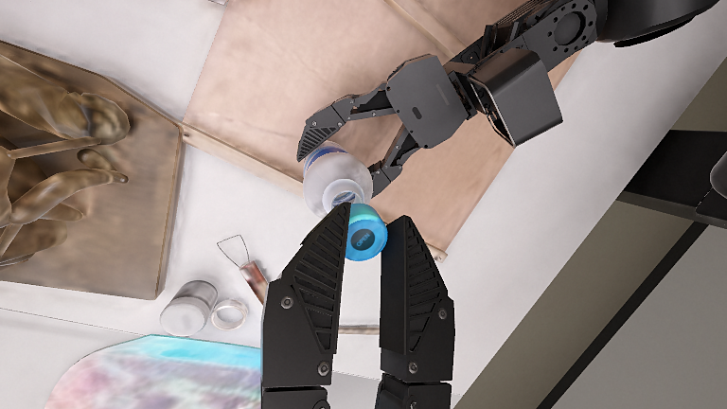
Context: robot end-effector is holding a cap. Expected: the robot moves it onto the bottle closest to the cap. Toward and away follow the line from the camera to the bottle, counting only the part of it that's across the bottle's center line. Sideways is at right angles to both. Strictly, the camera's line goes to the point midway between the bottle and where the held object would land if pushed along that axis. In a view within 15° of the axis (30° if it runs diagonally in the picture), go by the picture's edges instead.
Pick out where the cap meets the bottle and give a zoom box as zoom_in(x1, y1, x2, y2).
zoom_in(290, 170, 390, 270)
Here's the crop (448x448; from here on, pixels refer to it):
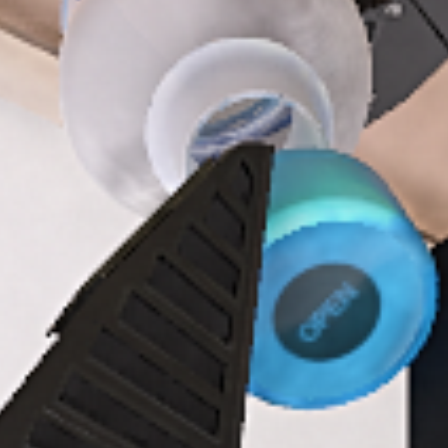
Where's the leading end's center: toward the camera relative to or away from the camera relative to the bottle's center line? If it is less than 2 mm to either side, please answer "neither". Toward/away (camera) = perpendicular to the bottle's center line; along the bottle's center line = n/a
Away
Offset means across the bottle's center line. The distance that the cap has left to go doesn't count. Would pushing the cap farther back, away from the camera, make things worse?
Yes
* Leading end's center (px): x=297, y=250
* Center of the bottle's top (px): x=255, y=161
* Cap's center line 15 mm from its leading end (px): x=323, y=304
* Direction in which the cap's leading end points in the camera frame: [-0.25, -0.38, 0.89]
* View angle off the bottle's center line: 21.5 deg
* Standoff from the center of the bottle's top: 30.2 mm
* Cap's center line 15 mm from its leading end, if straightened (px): x=320, y=298
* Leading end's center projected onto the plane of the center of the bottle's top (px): x=262, y=175
